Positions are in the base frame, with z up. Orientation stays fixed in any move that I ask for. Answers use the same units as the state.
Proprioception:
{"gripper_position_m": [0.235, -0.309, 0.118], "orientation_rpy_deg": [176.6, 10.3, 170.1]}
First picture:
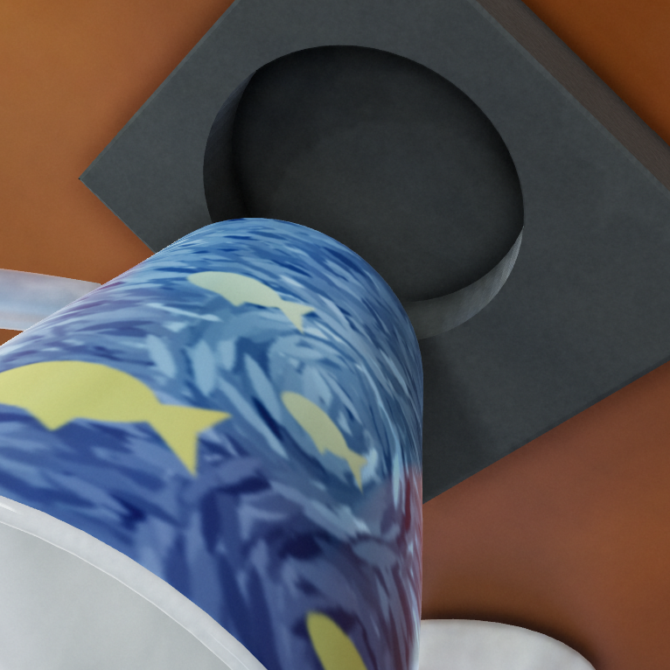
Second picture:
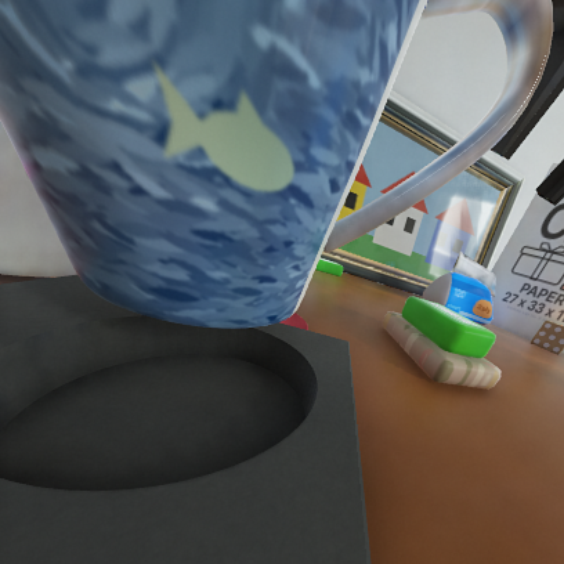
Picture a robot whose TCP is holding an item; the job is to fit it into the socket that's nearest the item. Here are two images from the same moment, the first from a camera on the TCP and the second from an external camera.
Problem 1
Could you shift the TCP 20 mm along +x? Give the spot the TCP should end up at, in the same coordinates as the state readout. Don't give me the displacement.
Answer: [0.255, -0.309, 0.118]
